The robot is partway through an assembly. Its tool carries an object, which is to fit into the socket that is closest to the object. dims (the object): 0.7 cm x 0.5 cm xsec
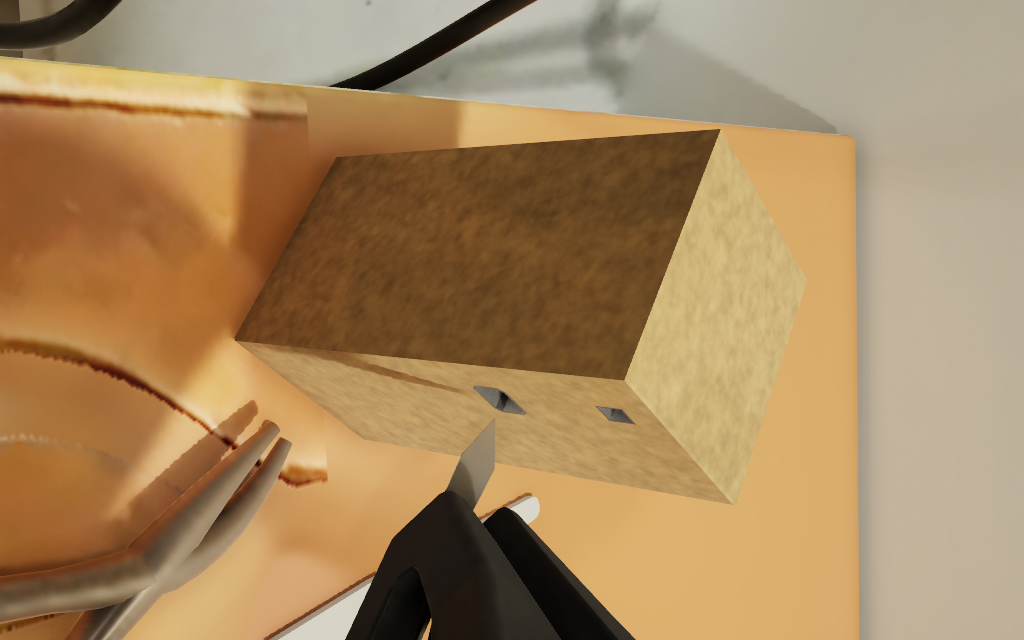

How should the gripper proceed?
Turn the object 37.6° clockwise, as seen from its back end. Then slide it straight in.
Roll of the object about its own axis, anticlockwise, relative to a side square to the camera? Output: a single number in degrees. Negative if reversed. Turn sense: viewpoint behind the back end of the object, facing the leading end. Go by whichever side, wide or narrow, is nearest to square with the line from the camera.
-10.3
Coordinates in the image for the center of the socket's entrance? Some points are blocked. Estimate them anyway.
(499, 400)
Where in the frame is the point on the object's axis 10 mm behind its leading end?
(471, 470)
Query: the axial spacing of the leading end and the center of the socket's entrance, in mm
3.2
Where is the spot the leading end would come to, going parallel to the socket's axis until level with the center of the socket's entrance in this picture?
(502, 402)
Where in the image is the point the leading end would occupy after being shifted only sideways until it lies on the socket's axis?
(492, 417)
